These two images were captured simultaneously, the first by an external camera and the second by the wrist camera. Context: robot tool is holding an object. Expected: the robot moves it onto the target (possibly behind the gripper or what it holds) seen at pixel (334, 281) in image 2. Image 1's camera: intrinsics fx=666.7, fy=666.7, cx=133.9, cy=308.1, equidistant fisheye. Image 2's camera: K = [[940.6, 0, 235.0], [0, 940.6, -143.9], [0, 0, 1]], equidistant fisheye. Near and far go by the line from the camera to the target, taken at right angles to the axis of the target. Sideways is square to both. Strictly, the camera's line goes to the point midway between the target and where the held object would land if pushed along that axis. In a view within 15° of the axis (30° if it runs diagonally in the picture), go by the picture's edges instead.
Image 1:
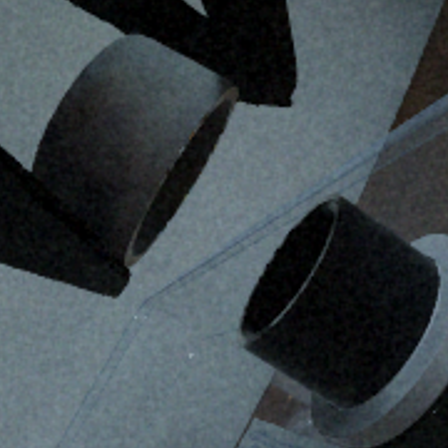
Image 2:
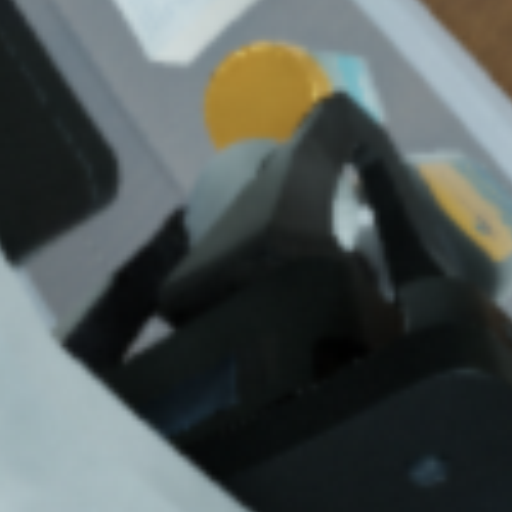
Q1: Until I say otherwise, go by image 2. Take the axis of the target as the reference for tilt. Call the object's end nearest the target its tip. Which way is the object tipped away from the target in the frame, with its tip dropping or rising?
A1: dropping
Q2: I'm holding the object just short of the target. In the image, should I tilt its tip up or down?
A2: Up
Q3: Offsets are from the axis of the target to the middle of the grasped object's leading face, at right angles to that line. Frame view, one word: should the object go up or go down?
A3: down
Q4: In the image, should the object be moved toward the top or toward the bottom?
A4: Bottom
